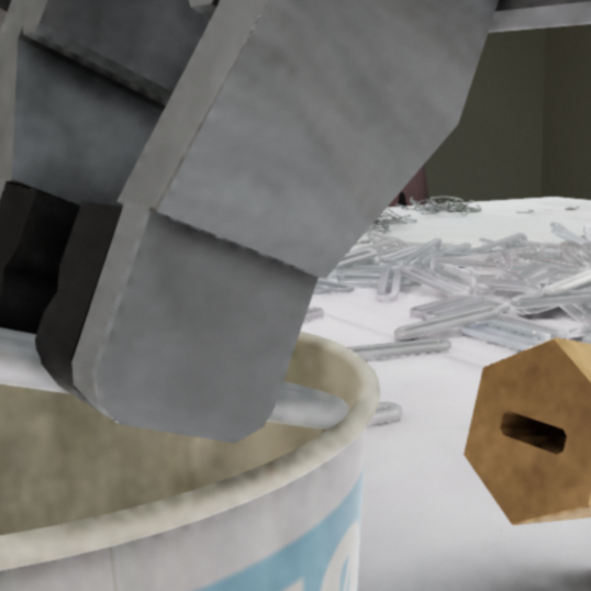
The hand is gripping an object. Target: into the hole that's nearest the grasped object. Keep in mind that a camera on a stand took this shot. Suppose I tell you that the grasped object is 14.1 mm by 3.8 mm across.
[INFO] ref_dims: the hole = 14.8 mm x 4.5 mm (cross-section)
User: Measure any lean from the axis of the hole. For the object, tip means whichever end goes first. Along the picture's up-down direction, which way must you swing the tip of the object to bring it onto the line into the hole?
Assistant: Upward

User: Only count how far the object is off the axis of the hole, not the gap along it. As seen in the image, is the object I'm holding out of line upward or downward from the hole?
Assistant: upward
